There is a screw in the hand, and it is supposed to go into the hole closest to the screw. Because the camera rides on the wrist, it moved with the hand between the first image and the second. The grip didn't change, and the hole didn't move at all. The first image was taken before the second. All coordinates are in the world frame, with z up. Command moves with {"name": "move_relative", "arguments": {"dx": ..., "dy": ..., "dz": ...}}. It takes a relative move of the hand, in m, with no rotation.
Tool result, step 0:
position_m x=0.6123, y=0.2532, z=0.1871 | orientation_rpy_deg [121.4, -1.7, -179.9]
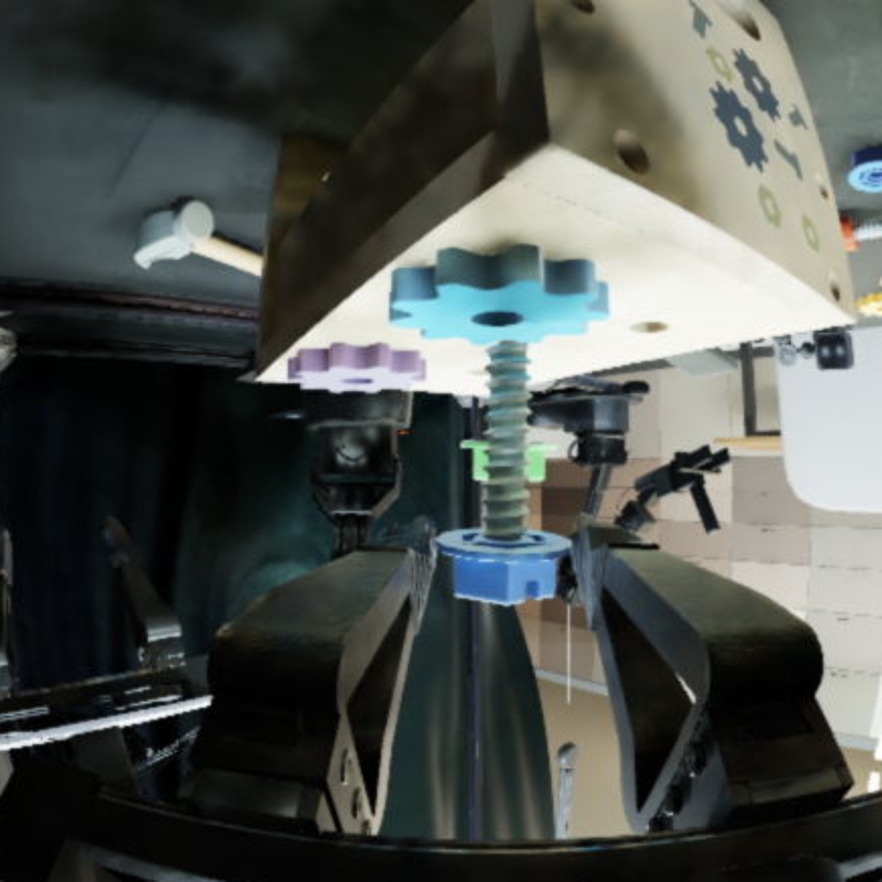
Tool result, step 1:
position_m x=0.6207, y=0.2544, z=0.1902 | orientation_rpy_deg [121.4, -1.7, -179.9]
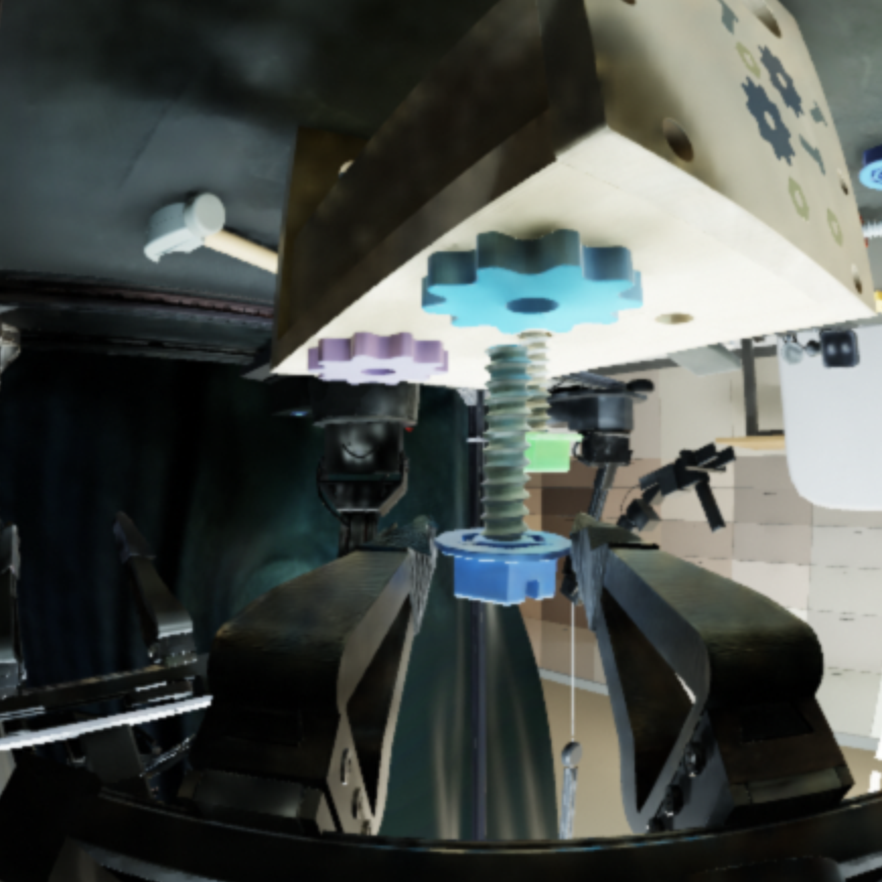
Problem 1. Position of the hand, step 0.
x=0.6123, y=0.2532, z=0.1871
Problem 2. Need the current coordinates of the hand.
x=0.6207, y=0.2544, z=0.1902
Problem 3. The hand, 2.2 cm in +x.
{"name": "move_relative", "arguments": {"dx": 0.0220, "dy": 0.0000, "dz": 0.0000}}
